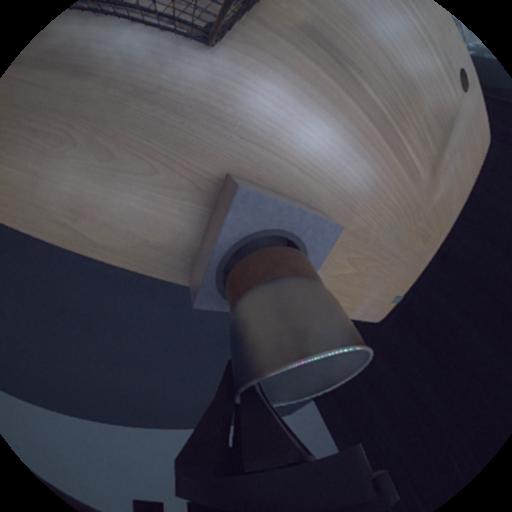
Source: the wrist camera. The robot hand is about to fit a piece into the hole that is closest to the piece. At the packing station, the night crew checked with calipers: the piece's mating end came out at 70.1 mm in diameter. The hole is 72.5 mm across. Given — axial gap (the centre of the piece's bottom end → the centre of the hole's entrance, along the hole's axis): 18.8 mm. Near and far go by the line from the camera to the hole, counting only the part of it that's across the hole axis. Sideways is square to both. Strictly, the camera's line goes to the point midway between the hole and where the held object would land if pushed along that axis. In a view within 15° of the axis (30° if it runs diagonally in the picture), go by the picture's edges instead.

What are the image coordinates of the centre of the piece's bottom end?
(270, 283)
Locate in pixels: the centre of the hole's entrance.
(264, 273)
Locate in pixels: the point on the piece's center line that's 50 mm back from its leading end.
(290, 338)
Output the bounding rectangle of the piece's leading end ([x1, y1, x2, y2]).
[225, 245, 313, 311]
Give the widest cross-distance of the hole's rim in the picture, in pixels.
85 px
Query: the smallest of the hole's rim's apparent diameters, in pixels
62 px
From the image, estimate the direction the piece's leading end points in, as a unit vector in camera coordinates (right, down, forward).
[-0.19, -0.60, 0.78]
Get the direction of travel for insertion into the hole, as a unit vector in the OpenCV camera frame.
[-0.31, -0.55, 0.78]
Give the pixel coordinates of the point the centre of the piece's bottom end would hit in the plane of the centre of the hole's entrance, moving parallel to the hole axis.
(262, 268)
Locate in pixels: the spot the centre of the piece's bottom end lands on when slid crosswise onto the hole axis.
(272, 287)
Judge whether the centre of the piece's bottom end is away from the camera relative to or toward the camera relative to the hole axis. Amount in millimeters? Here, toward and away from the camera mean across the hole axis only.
toward, 5.8 mm
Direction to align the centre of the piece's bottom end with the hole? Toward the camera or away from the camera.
away
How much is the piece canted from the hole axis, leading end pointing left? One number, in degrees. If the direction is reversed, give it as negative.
-7
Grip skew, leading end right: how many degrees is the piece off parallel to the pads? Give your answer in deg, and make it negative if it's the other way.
1
